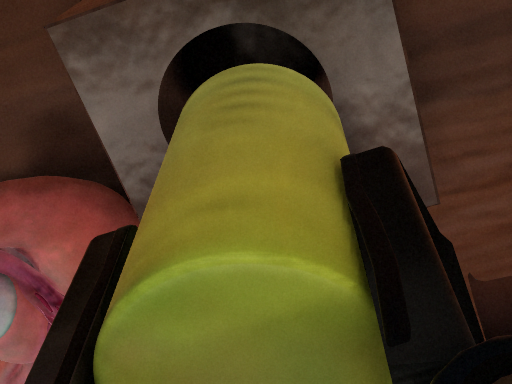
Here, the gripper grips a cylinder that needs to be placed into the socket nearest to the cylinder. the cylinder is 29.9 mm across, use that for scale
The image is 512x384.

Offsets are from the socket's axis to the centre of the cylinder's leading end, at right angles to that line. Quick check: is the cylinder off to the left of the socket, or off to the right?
It's off to the right.
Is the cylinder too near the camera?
No
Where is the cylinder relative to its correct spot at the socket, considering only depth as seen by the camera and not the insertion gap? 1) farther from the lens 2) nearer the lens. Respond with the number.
1
